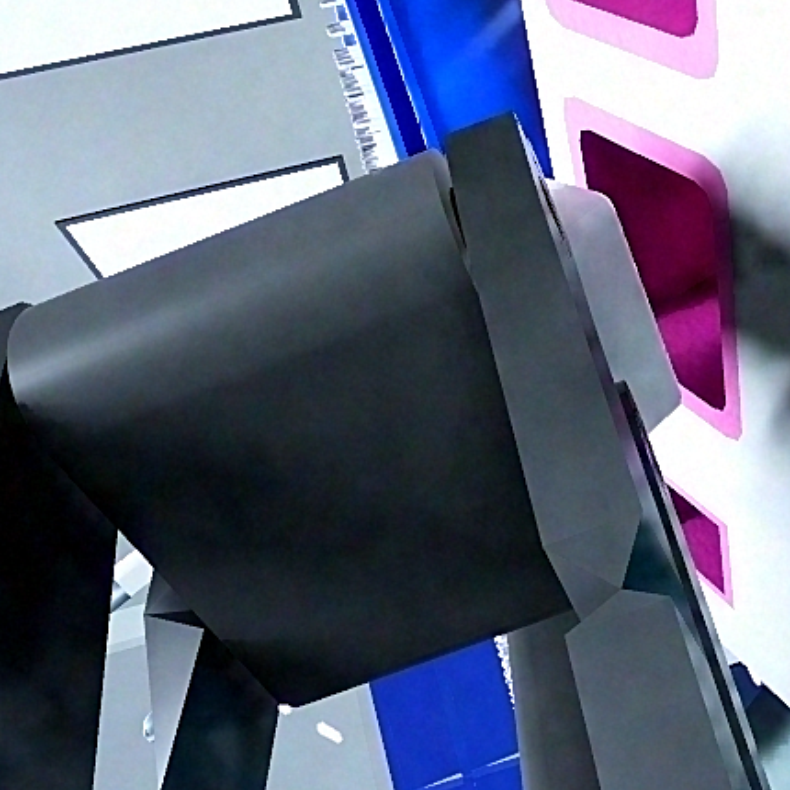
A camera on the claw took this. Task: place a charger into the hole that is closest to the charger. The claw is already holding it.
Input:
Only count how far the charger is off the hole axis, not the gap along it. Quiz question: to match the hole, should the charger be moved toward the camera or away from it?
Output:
Away from it
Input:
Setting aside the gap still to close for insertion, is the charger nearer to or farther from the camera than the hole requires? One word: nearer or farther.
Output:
nearer
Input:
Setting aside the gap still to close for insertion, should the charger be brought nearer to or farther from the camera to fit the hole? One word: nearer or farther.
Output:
farther
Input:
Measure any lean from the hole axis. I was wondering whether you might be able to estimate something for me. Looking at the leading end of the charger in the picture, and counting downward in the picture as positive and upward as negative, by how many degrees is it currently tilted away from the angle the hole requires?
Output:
-8°
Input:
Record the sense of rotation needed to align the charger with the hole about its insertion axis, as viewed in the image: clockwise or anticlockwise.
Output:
clockwise
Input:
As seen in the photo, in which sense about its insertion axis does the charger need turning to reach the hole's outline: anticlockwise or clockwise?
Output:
clockwise
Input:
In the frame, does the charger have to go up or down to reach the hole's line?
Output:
It has to go down in the frame.
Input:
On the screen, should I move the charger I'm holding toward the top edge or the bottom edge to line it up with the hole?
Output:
bottom
